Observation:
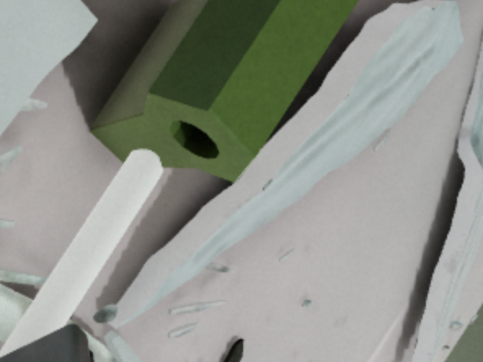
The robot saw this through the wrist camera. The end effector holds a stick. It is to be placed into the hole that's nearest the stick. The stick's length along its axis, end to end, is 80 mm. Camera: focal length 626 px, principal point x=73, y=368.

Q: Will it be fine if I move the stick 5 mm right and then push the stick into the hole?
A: Not yet. Swing the stick's rear end 10° away from the camera, pivoting on its leading end. Then make that move, and slide it straight in.
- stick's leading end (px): x=150, y=157
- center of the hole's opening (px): x=193, y=140
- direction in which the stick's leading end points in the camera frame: [0.53, -0.83, 0.18]
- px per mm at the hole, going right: 5.4
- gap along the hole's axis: 7 mm
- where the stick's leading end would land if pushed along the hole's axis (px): x=172, y=124
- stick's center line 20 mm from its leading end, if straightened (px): x=90, y=247
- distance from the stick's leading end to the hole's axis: 5 mm
